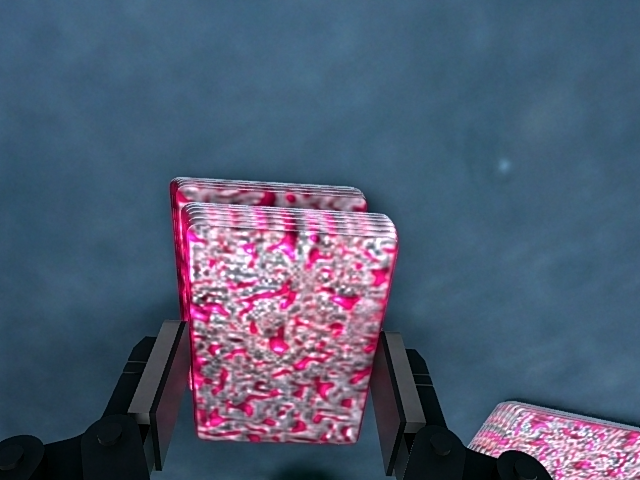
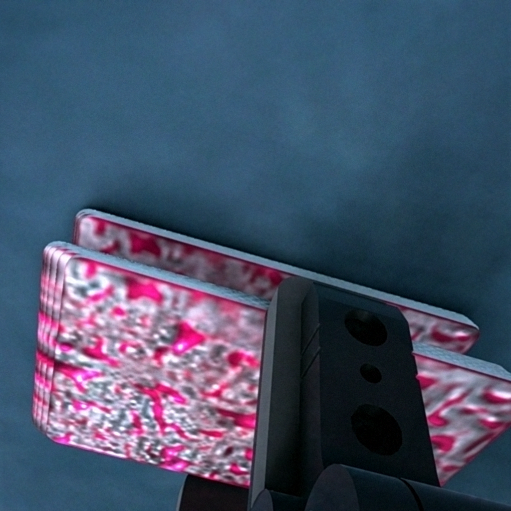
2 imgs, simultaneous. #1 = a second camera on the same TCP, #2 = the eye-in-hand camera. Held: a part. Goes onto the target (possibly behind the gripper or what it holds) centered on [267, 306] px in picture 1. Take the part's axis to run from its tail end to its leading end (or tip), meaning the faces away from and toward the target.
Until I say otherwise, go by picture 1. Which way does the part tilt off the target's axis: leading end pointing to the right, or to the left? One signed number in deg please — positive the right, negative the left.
0
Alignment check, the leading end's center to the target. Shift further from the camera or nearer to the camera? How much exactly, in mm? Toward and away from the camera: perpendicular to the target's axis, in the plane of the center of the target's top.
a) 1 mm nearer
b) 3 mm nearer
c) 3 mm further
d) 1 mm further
d
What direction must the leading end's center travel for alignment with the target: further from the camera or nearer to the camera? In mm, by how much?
1 mm further
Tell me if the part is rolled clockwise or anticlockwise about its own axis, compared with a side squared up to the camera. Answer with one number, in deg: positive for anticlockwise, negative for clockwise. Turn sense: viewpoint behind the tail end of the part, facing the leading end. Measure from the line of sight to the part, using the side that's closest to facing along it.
-1
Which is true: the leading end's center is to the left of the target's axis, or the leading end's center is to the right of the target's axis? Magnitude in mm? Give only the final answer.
5 mm right
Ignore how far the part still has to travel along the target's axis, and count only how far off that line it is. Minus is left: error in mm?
5 mm
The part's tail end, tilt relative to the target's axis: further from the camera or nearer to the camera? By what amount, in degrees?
0°
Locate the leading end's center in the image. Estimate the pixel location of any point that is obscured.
(282, 331)
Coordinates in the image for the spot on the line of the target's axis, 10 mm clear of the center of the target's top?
(266, 324)
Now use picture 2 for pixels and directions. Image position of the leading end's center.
(247, 397)
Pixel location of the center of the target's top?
(251, 361)
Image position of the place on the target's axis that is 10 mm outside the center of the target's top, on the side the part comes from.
(247, 396)
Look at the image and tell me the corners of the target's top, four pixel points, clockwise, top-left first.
(76, 210), (487, 330), (369, 463), (56, 386)
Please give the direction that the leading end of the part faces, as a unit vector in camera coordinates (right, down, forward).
[0.09, -0.63, 0.77]
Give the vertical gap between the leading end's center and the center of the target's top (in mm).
14
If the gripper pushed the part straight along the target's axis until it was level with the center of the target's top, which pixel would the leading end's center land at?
(252, 345)
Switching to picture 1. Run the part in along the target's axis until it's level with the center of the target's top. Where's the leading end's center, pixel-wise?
(283, 304)
